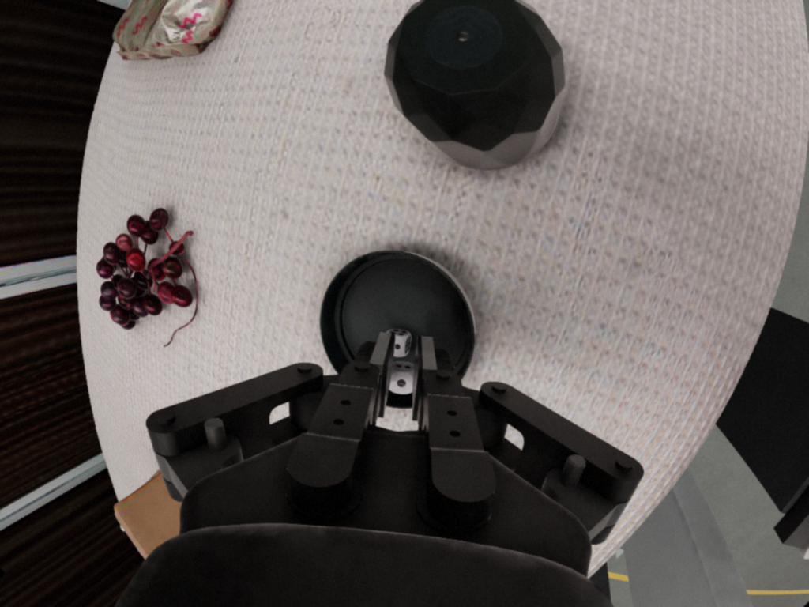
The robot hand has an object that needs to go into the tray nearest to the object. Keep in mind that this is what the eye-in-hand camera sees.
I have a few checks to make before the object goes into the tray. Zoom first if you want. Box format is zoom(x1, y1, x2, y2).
zoom(260, 130, 630, 500)
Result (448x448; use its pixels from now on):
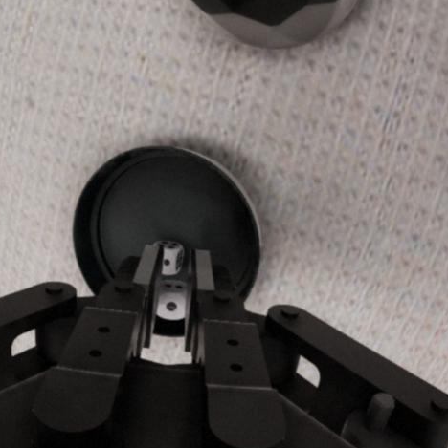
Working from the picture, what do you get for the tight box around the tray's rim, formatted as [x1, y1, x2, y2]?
[75, 149, 256, 334]
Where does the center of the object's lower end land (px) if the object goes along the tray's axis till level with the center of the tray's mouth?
(177, 287)
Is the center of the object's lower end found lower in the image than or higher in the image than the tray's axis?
Lower
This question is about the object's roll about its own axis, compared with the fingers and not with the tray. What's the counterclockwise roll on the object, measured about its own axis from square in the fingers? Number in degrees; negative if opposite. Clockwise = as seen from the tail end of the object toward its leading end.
-0.3
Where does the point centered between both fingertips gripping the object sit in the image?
(174, 279)
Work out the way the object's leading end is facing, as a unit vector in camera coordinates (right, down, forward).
[0.04, -0.28, 0.96]
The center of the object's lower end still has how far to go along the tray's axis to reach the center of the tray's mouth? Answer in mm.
5.7 mm
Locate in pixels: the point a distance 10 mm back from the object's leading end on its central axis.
(171, 304)
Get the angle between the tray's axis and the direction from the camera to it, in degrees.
26.5 degrees
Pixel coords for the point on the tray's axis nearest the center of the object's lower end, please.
(153, 251)
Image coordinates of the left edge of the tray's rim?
(74, 238)
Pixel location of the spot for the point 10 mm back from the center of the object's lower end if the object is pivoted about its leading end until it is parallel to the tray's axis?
(164, 302)
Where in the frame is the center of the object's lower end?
(172, 292)
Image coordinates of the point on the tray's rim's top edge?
(158, 149)
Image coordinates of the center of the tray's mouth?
(158, 247)
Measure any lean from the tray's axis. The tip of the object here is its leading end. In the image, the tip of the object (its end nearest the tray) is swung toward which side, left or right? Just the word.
left
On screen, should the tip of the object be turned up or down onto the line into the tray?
down
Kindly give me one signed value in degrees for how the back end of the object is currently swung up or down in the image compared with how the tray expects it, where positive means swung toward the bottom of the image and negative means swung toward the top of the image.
+4.0°
